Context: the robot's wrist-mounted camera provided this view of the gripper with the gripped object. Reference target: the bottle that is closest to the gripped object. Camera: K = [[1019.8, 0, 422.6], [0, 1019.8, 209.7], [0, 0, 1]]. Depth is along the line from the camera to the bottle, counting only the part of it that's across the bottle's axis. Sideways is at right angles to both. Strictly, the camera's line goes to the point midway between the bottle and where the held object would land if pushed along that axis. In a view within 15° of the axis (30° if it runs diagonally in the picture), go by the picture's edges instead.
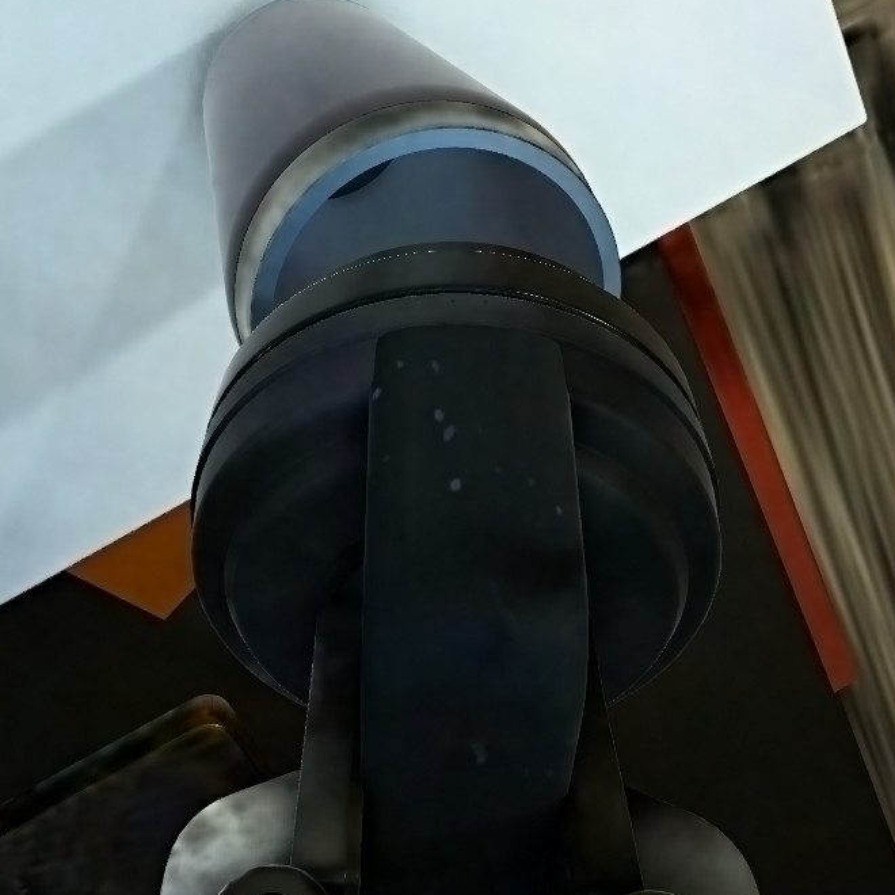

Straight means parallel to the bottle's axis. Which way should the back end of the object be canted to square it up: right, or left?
It should be canted right.

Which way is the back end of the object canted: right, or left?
It's canted left.

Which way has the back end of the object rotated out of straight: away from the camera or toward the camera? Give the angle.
Away from the camera, 5°

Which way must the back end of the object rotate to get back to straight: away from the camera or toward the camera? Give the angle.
Toward the camera, 5°

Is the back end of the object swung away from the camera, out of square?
Yes

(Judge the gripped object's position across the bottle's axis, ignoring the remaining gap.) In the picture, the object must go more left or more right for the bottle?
More right
